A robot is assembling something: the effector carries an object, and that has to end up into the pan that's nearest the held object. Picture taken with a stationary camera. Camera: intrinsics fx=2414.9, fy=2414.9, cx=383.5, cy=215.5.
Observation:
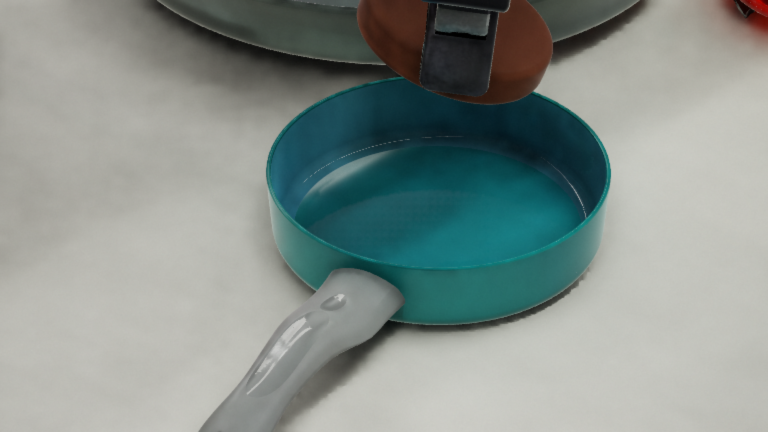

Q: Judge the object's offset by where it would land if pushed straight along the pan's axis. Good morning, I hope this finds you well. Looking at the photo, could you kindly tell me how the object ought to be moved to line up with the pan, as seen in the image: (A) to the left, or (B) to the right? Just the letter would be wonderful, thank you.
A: A
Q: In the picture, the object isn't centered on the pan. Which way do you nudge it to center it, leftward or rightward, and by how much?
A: Leftward, 3 mm
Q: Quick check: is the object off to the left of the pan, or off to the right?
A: It's off to the right.
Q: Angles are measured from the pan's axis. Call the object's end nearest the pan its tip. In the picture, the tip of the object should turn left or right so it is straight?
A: right
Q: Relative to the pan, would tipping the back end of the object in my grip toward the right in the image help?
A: No
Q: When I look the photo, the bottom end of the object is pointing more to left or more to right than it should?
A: left
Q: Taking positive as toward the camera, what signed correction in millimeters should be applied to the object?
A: +24 mm
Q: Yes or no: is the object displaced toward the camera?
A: No
